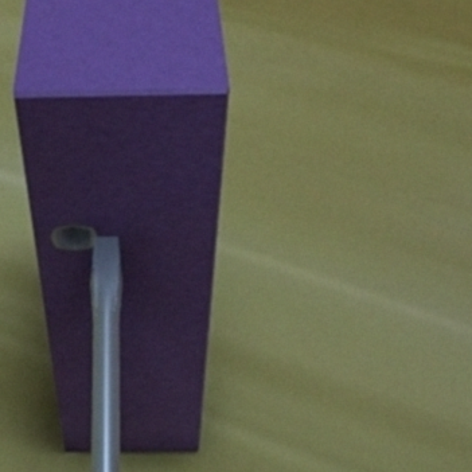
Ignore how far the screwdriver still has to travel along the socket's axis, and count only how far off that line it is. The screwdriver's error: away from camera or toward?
Toward the camera.

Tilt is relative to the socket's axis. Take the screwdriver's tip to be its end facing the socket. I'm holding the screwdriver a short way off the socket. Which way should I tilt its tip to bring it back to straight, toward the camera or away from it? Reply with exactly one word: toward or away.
away

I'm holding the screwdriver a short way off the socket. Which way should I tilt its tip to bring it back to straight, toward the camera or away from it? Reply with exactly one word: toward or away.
away

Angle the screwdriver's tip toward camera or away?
away

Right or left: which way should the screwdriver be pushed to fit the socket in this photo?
It should be pushed to the left.

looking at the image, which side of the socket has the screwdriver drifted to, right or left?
right
